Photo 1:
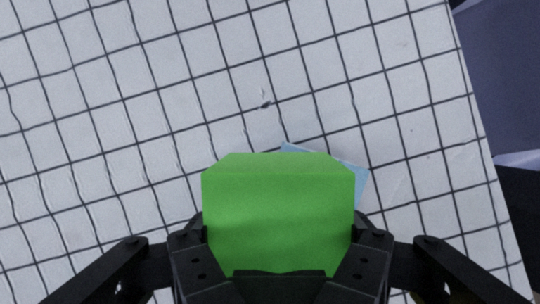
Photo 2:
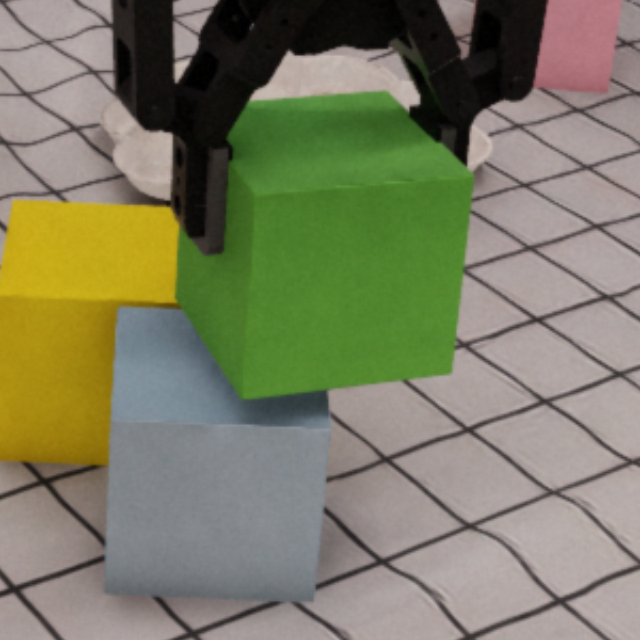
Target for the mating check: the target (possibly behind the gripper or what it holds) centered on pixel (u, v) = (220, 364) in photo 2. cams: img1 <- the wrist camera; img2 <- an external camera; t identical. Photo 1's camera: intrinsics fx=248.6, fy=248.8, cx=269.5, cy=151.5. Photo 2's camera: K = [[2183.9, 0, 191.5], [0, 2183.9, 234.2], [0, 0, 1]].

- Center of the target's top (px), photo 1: (314, 199)
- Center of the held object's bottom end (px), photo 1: (277, 197)
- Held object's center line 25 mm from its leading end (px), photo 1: (277, 209)
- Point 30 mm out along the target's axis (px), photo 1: (321, 211)
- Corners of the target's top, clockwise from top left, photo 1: (285, 143), (371, 170), (342, 252), (259, 227)
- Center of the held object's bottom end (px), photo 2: (309, 336)
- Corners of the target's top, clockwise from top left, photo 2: (117, 304), (322, 313), (332, 429), (108, 419)
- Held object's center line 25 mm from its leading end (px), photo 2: (314, 268)
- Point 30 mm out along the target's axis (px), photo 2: (225, 285)
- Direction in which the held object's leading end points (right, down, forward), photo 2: [-0.05, 0.90, 0.43]
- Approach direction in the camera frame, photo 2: [-0.05, 0.87, 0.48]
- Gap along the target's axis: 8.6 mm
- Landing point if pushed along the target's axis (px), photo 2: (307, 359)
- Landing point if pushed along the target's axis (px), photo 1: (277, 194)
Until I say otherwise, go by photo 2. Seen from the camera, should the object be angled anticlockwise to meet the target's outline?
No
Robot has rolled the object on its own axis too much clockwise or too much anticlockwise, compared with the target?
anticlockwise
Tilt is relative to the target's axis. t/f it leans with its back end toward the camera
false
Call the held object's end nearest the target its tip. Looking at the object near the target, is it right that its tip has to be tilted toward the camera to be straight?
No
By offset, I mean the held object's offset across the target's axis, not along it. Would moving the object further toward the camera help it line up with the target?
Yes
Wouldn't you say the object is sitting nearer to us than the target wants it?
No
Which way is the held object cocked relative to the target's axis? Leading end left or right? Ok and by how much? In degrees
0.2° right
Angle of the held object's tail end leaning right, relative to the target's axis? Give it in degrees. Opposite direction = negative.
-0.2
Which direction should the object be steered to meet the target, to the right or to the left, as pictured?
It should be steered to the left.
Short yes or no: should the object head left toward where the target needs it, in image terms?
Yes
